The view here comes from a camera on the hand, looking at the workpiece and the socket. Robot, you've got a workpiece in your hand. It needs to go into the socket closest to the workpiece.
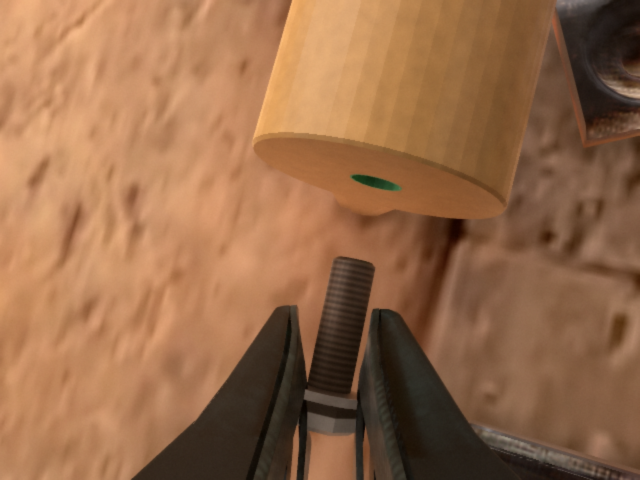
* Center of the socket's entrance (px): [375, 182]
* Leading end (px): [354, 259]
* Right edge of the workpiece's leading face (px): [376, 264]
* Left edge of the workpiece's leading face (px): [333, 255]
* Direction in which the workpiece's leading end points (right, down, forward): [0.20, -0.97, 0.10]
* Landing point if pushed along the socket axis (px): [375, 180]
